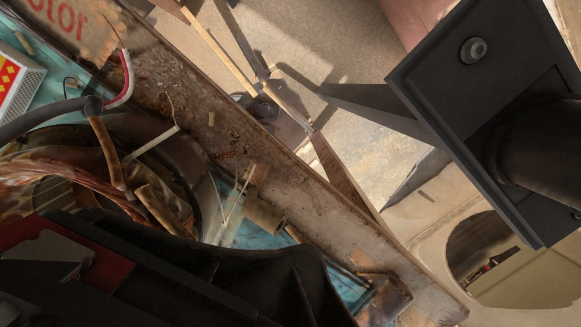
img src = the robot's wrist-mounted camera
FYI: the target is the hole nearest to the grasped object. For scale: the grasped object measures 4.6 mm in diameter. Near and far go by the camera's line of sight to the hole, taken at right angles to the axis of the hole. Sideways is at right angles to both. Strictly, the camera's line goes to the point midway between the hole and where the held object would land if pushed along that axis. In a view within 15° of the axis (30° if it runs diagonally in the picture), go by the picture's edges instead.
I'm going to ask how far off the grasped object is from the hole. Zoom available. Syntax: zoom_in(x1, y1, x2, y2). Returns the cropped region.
zoom_in(230, 170, 330, 270)
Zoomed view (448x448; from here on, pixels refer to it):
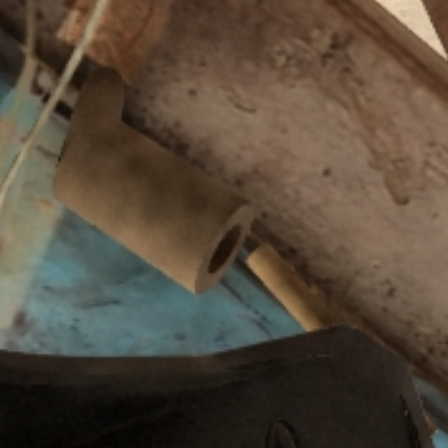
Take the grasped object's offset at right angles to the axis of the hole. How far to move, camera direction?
8.1 mm away from the camera.
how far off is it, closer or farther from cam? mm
closer, 8.1 mm
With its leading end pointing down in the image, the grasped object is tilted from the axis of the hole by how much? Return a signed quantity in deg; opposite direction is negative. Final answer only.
-15
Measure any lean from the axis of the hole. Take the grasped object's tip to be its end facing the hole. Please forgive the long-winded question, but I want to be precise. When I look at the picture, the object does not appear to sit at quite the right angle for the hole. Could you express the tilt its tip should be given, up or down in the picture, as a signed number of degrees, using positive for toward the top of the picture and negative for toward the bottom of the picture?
-15°
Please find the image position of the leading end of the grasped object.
(257, 253)
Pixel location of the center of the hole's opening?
(225, 248)
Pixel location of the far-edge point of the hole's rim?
(231, 252)
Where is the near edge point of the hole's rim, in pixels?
(218, 244)
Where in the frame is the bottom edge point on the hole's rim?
(209, 274)
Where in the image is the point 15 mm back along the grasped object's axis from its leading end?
(323, 326)
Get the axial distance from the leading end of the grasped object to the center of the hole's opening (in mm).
7.1 mm
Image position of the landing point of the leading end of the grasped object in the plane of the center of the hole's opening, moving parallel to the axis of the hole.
(220, 229)
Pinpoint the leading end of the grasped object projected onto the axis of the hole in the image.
(260, 271)
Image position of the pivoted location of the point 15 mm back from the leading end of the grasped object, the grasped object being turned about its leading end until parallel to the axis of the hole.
(339, 306)
